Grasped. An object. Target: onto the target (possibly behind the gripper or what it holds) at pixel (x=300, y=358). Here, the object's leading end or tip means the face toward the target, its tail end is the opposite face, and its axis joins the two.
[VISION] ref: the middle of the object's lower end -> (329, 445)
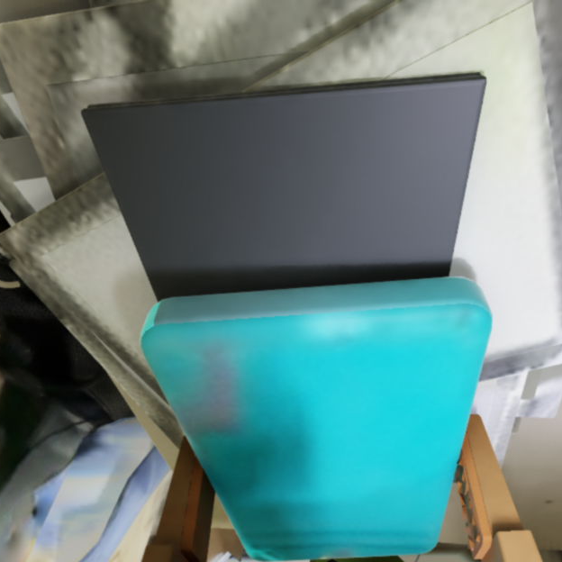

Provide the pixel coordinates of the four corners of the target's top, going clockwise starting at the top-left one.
(74, 109), (491, 74), (410, 481), (224, 470)
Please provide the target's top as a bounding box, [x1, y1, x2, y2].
[74, 74, 491, 481]
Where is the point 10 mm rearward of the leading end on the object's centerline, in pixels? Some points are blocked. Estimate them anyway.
(329, 473)
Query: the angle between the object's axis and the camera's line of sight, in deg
52°
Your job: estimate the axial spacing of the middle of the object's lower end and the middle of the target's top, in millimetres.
9.9 mm
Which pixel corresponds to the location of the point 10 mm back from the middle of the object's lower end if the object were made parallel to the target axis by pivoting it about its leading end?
(325, 474)
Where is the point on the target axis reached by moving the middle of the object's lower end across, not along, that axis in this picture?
(295, 386)
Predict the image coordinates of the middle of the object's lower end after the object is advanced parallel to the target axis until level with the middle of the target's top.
(332, 418)
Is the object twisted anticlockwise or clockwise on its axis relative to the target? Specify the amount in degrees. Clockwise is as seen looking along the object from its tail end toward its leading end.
anticlockwise, 3°
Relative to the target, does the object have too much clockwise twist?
No.
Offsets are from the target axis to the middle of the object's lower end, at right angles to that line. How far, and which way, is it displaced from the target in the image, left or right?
11.2 mm right
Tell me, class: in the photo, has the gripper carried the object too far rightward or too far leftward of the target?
It has carried it too far rightward.
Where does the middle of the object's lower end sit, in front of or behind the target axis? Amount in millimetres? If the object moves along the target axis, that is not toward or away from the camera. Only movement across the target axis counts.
behind, 22.8 mm
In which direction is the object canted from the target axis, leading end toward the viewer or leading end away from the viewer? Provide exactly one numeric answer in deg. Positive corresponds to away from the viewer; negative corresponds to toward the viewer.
+3
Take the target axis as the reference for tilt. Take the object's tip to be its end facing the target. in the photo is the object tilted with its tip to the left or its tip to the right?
left
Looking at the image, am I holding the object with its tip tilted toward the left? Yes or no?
Yes
